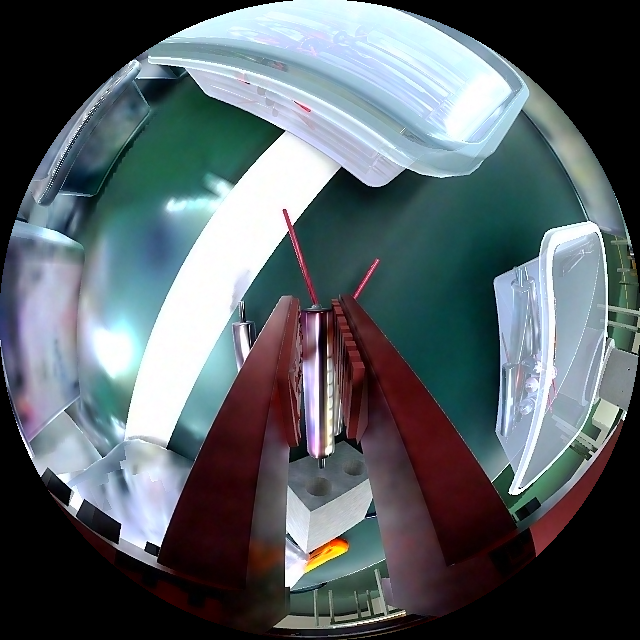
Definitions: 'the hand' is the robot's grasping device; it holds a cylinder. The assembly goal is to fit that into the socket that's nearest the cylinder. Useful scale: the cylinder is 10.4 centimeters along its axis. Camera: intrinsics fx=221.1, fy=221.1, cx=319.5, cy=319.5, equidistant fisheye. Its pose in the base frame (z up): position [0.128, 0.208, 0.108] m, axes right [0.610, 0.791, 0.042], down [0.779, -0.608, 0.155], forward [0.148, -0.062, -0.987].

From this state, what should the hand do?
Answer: Tilt the cylinder's rear end 6° right, pivoting on its leading end. Shift the cylinder 2 mm towards the camera. Then guide it straight in.

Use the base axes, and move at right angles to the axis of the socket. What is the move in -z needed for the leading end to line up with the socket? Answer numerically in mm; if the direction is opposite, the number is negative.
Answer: -2

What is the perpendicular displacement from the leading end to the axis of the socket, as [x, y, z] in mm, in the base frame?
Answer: [-0.4, -0.5, 2.4]

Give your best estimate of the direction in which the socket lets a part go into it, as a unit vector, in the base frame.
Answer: [0.74, -0.67, 0.00]

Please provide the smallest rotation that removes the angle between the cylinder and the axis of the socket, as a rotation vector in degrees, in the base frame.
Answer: [1, 1, -6]

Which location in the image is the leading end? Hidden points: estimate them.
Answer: (321, 467)

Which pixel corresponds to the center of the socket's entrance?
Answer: (318, 486)

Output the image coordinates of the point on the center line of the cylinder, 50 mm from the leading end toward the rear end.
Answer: (317, 366)

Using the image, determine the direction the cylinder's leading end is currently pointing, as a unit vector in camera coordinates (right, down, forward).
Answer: [0.03, 0.99, 0.14]

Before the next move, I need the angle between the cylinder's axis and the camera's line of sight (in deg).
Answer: 44°

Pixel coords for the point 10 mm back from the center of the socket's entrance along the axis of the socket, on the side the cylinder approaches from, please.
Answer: (320, 473)

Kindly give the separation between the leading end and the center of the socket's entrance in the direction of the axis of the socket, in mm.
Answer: 12 mm

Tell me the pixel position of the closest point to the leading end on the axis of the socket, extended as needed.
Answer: (320, 470)
